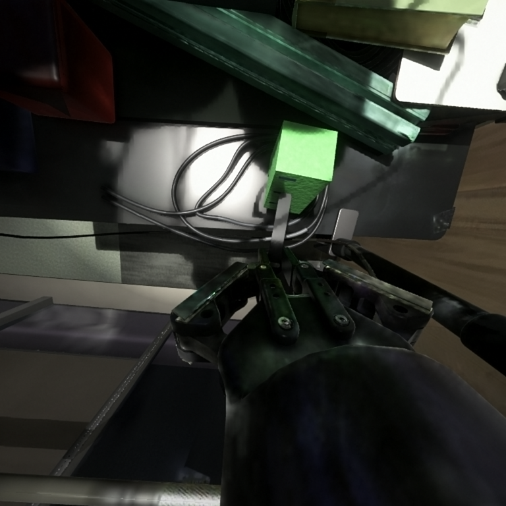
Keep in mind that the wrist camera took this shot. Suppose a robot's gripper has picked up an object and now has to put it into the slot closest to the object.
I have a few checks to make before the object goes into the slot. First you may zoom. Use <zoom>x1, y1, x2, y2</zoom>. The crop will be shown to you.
<zoom>230, 150, 330, 250</zoom>
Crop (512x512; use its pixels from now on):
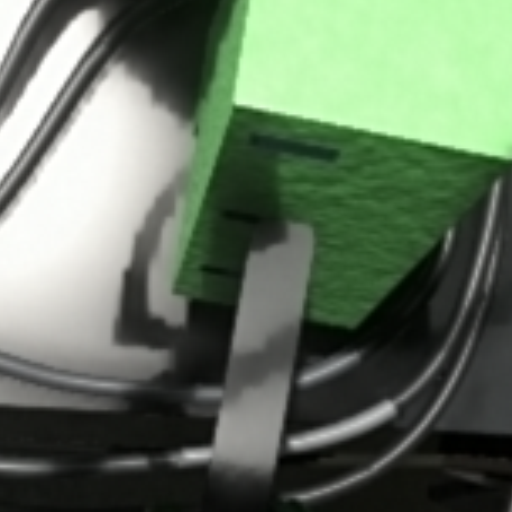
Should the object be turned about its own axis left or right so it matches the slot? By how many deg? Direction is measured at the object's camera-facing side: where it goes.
5.6° right
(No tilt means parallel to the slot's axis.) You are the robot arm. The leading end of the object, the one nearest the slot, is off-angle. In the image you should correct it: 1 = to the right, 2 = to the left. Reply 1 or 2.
2
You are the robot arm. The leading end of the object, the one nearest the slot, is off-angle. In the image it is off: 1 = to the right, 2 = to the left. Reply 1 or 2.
1
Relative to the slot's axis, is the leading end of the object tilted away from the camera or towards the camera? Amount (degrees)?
9.3° towards
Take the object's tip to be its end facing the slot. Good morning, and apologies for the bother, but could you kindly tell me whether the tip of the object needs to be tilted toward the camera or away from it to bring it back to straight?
Away
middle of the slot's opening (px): [258, 220]
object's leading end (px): [286, 220]
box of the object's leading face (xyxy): [257, 215, 316, 226]
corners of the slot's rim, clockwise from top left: [225, 209], [295, 223], [291, 231], [222, 217]
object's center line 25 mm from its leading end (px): [263, 349]
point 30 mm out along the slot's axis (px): [235, 367]
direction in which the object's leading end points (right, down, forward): [0.18, -0.98, -0.04]
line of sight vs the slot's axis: 63.0°
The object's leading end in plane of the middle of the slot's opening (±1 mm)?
yes
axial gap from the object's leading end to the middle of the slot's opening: 0.4 mm
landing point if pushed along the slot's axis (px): [287, 218]
